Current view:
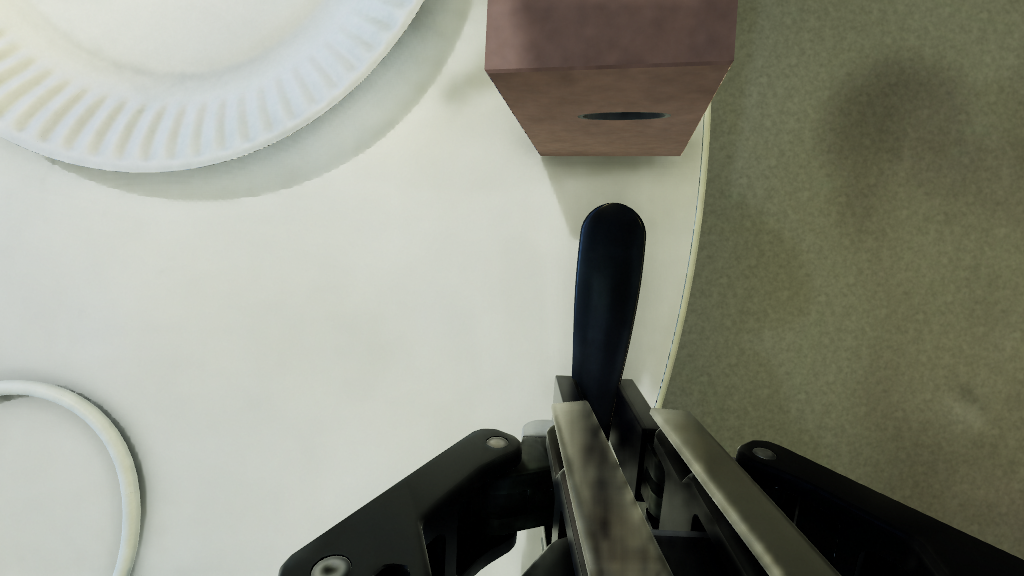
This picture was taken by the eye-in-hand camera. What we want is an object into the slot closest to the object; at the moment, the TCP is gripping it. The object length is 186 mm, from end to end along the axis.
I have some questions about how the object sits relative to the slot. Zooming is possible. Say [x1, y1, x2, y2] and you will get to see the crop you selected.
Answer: [470, 40, 830, 400]
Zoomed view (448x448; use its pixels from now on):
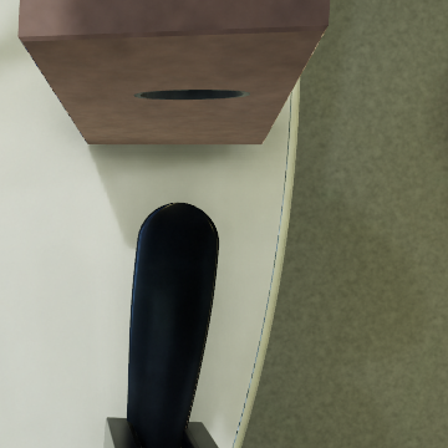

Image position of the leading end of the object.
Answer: (181, 202)

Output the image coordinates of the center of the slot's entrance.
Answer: (190, 94)

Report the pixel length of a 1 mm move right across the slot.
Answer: 4.6

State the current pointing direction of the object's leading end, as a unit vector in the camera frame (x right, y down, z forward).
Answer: [0.06, -0.98, -0.21]

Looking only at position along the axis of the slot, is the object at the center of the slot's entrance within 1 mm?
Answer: no

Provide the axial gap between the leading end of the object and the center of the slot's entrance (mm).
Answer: 22.6 mm

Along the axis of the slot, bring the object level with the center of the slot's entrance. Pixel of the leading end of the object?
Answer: (186, 108)

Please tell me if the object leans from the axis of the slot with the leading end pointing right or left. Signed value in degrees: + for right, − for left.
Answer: 3

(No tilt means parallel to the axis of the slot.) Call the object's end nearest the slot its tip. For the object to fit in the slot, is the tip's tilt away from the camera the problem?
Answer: No

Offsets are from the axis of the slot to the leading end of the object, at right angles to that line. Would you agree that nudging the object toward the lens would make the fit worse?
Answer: No

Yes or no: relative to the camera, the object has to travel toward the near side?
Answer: Yes
